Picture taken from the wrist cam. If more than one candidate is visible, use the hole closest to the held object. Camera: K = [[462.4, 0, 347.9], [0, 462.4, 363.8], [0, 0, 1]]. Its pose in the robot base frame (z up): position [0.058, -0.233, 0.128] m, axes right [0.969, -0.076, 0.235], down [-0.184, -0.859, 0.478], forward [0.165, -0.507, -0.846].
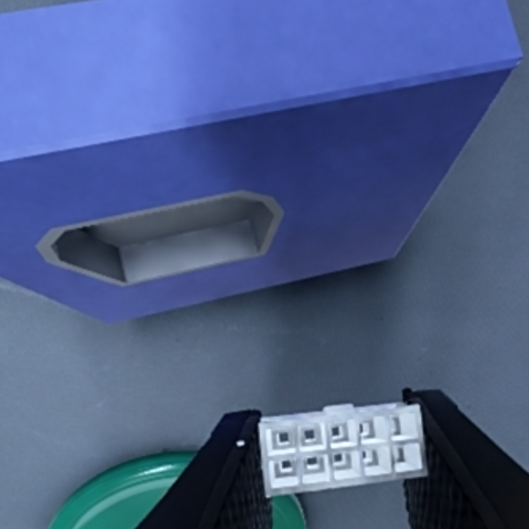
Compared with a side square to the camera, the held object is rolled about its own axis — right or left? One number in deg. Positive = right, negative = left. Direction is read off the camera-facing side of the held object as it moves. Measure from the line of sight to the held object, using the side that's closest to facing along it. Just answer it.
4
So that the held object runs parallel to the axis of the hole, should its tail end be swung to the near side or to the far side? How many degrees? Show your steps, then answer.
Leading end at (333, 407)
10 mm back along its center line: (339, 470)
If it were straight, that would be at (349, 468)
The difference has a component of 0.3 px to the near side
At about 1.19 px/mm, that's 0.3 / 1.19 = 0.3 mm
Its tail end leans asin(0.3 / 10) = 2° that way, so its leading end points to the far side
=> 2° to the far side
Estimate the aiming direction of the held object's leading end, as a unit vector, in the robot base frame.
[0.09, 0.80, -0.59]
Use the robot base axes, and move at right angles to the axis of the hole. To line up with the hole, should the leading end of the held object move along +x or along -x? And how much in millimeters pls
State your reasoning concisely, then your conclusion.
Move right ≈ -17.9 mm, along [1.00, 0.05, -0.04]
Move to the far side ≈ 2.1 mm, along [0.00, -0.57, -0.82]
x: -17.9 × 1.0 + 2.1 × 0.0 = -17.9 mm
=> 17.9 mm -x
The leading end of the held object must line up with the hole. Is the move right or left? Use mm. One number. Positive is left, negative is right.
17.9
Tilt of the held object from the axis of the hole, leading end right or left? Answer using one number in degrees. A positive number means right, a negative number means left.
9
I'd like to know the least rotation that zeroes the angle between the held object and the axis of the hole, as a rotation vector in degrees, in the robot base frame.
[2, 5, 7]
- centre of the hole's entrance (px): (176, 245)
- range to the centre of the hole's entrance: 8.3 cm
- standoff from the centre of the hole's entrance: 32.2 mm
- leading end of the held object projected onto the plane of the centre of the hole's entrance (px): (283, 219)
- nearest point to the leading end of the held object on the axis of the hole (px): (224, 437)
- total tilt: 9°
